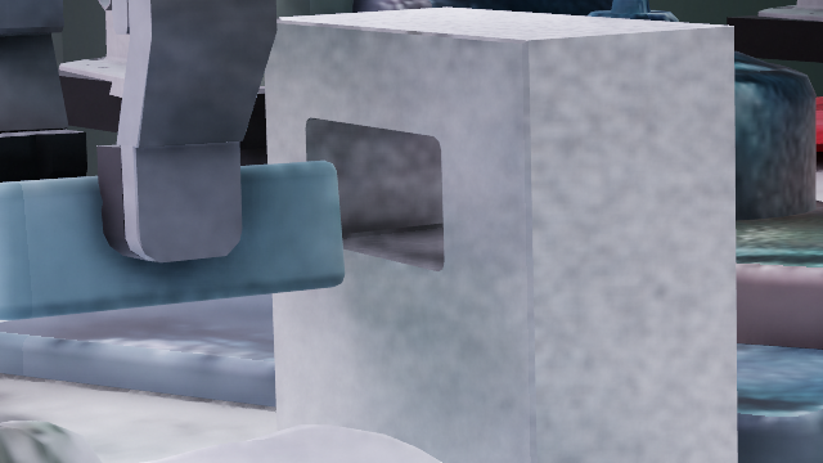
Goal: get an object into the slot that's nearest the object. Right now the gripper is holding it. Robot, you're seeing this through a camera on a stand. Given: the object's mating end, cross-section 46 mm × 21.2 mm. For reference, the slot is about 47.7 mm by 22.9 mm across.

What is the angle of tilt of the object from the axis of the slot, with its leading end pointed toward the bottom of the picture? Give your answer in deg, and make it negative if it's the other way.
1.1

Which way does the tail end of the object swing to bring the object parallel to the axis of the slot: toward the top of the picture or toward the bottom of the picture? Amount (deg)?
1.1 degrees down
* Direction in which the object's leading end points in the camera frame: [0.85, -0.08, 0.53]
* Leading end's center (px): (284, 225)
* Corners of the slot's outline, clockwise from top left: (304, 116), (441, 137), (444, 273), (309, 240)

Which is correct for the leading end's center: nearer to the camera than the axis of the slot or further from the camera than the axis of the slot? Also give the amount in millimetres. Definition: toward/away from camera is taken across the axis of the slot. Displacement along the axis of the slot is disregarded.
4.7 mm further

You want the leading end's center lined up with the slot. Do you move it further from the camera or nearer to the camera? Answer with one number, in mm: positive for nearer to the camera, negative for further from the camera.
4.7
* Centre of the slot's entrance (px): (371, 191)

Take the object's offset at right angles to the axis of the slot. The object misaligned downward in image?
Yes

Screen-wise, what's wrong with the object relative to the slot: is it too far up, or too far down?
It's too far down on the screen.
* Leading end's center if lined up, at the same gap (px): (294, 199)

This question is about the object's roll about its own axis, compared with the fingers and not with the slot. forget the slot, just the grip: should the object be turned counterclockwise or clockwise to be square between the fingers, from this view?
clockwise

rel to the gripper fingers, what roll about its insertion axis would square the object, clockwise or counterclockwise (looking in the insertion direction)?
clockwise

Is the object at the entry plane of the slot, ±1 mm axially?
No
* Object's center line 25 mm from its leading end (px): (154, 236)
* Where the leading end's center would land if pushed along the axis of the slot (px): (361, 217)

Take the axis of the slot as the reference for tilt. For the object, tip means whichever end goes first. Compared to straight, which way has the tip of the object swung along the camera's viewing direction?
Away from the camera

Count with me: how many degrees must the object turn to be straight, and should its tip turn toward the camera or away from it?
1.6 degrees, toward the camera.
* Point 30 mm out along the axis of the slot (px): (218, 207)

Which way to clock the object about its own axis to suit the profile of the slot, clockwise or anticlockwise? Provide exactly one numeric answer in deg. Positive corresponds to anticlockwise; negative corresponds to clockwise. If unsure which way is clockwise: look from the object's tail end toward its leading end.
-7.5
